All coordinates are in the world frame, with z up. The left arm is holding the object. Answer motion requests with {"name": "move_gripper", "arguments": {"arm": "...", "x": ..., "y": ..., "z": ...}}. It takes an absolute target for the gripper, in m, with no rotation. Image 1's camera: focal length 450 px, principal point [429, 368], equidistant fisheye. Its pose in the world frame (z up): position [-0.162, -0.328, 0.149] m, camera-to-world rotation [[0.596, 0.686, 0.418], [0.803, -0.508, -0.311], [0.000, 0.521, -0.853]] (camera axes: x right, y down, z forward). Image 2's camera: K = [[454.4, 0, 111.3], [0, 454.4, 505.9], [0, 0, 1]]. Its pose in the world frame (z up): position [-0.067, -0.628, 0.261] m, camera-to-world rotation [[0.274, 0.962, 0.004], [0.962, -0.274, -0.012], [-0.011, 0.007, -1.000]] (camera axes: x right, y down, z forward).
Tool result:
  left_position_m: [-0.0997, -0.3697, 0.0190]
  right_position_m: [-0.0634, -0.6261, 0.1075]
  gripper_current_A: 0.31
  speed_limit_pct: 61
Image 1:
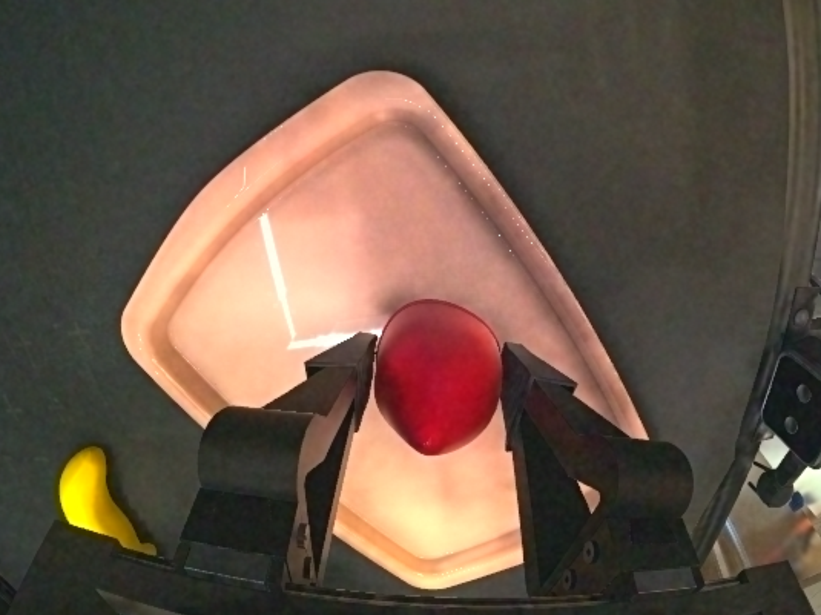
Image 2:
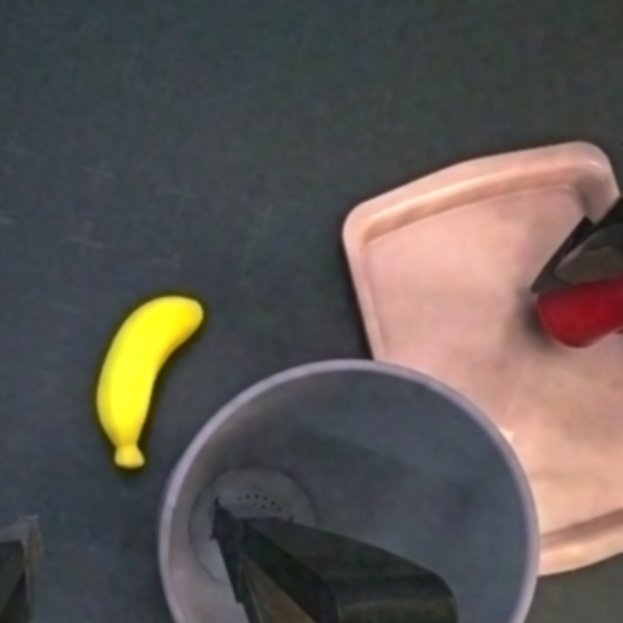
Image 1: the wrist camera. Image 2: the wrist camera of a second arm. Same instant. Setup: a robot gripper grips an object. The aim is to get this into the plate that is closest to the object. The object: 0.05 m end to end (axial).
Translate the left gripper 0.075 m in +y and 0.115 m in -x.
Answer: {"name": "move_gripper", "arguments": {"arm": "left", "x": -0.2147, "y": -0.2947, "z": 0.0190}}
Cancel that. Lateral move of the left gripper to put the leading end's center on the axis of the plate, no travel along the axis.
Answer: {"name": "move_gripper", "arguments": {"arm": "left", "x": -0.0794, "y": -0.3937, "z": 0.0190}}
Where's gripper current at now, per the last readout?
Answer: 0.31 A
